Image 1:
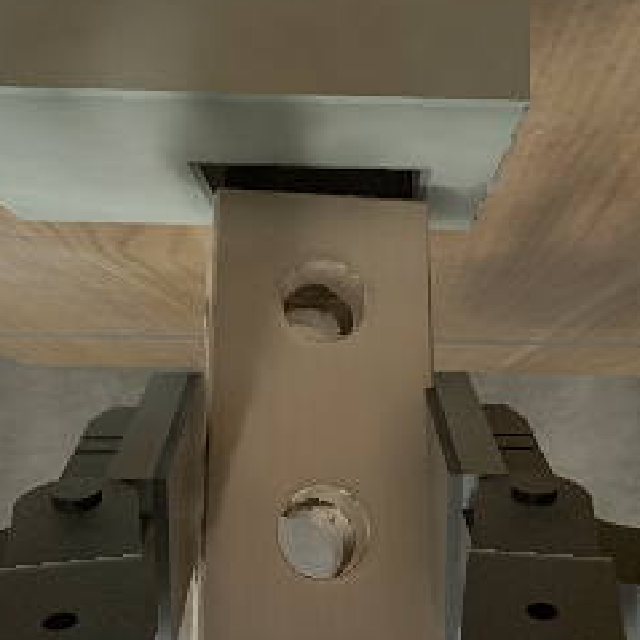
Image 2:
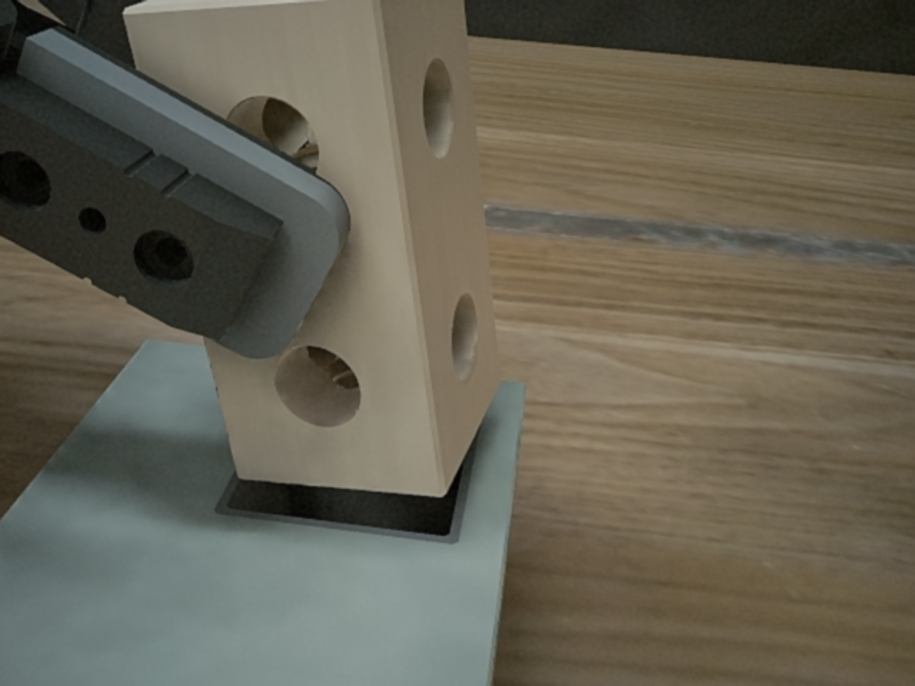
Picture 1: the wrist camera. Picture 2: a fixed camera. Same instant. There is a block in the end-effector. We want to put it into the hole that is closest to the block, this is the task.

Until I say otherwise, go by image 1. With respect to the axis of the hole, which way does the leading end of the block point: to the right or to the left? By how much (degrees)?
Left, 1 degree
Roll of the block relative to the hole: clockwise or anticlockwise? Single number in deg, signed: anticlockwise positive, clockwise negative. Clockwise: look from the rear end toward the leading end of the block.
-9
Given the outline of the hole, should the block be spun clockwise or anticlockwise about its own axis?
Anticlockwise
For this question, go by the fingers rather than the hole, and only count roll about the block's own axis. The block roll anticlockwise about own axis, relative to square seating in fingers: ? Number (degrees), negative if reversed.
-7
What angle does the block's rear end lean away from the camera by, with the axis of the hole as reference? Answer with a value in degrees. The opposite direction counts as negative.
-10
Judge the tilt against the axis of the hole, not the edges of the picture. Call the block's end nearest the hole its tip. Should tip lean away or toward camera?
toward
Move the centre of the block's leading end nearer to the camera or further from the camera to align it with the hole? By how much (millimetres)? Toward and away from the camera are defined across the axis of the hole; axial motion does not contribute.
Nearer, 2.5 mm
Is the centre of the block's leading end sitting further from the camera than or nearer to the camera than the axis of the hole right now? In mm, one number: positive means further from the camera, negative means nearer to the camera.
2.5
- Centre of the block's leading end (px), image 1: [311, 232]
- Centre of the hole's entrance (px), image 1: [314, 194]
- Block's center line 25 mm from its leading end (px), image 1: [309, 395]
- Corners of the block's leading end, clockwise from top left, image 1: [215, 186], [429, 199], [389, 270], [207, 261]
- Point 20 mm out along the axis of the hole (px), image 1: [310, 327]
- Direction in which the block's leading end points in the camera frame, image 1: [-0.02, -0.94, 0.35]
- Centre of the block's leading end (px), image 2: [376, 429]
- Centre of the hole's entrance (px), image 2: [360, 455]
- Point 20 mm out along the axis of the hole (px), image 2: [361, 336]
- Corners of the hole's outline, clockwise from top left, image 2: [286, 388], [474, 410], [449, 537], [225, 508]
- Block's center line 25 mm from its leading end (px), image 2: [350, 269]
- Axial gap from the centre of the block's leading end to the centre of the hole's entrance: 5.3 mm
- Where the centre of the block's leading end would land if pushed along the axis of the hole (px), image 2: [376, 459]
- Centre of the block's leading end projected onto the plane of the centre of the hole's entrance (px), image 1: [312, 198]
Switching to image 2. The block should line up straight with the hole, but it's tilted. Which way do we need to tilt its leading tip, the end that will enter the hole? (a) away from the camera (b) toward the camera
a
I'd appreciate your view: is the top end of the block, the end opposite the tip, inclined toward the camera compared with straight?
No
